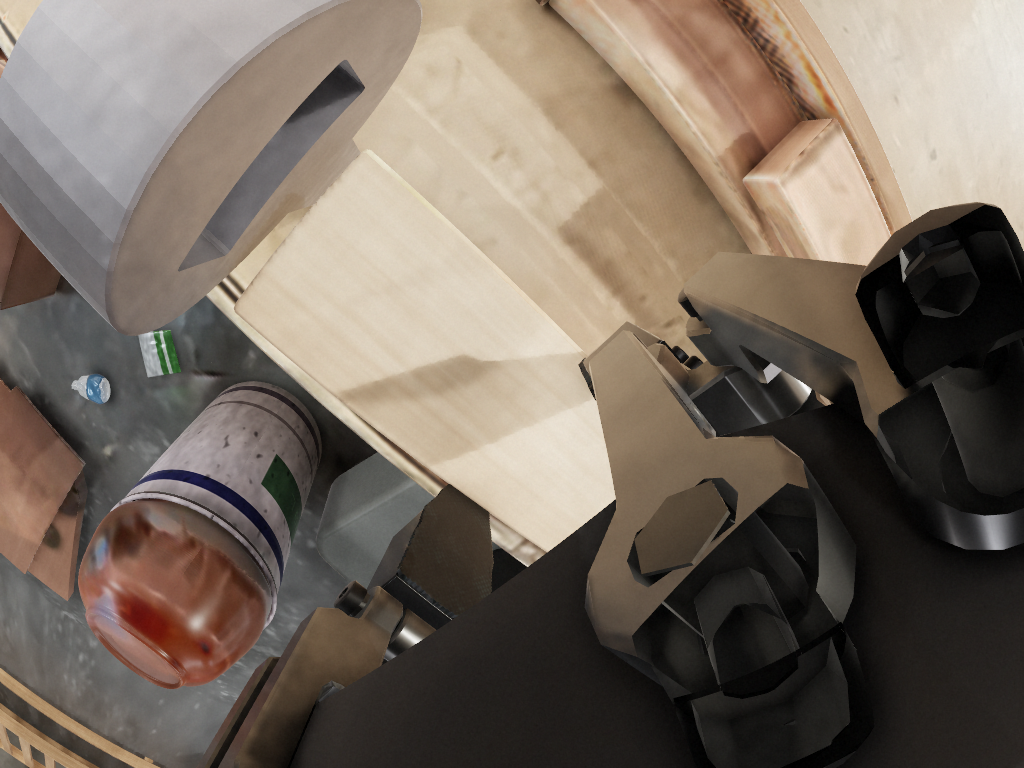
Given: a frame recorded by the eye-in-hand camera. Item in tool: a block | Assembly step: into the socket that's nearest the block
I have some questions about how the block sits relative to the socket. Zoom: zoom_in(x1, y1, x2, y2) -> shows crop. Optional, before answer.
zoom_in(40, 0, 670, 630)
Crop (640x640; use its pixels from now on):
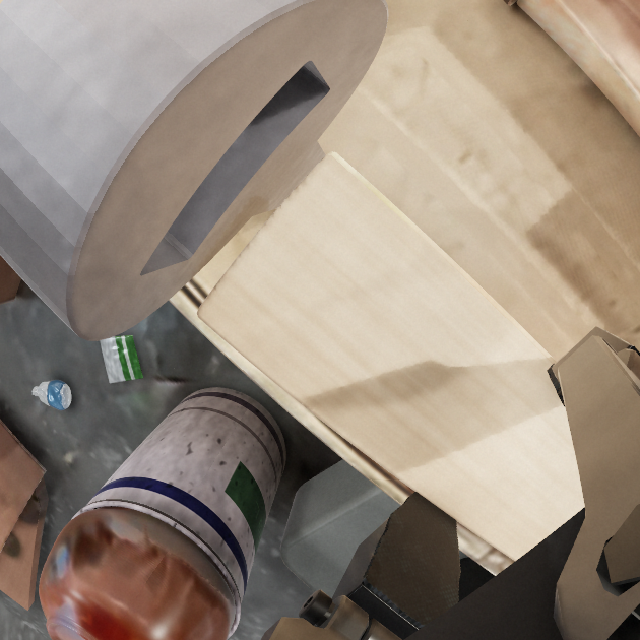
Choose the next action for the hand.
Turn the block 6.5° anticlockwise, as seen from its rear end. Move the block 5.2 mm toward the top of the picture and 22.0 mm nearer to the camera. Then push it straight in.
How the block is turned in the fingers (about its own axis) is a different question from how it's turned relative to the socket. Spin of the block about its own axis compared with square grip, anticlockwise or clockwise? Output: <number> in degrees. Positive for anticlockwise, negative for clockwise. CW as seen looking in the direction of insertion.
-8.3
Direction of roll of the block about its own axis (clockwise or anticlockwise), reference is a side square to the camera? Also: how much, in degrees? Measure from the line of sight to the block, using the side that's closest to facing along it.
6.3° anticlockwise
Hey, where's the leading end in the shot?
[267, 232]
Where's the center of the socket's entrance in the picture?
[236, 171]
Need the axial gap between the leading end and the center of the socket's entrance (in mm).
9.8
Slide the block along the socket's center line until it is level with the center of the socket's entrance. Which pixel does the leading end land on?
[239, 206]
